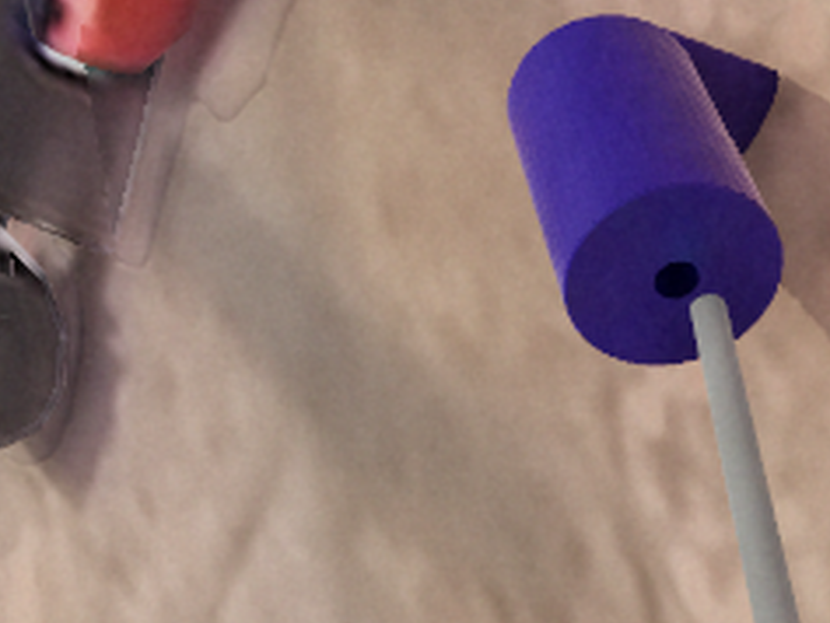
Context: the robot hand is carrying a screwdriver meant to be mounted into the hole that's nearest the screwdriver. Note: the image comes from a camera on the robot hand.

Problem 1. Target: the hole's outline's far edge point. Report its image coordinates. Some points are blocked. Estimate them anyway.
(683, 296)
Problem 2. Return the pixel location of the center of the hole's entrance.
(676, 280)
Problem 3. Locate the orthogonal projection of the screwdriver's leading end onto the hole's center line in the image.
(690, 313)
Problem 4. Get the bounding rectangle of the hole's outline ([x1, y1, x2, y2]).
[653, 261, 699, 298]
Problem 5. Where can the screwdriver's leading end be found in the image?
(708, 308)
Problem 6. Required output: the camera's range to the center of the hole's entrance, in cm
21.1 cm
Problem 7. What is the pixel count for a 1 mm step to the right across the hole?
6.8
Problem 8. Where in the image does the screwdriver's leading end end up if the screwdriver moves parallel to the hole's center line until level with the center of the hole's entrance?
(694, 275)
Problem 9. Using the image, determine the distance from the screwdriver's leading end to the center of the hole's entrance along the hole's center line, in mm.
8.1
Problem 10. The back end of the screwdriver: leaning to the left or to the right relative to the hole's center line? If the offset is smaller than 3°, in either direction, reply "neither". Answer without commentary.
Left
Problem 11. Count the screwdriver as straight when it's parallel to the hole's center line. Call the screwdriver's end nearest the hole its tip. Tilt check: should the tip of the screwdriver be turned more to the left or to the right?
left
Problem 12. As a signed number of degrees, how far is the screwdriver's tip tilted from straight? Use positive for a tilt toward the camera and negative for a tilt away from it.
-4°
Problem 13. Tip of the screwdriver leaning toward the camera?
No
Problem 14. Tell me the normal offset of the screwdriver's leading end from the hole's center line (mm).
2.7
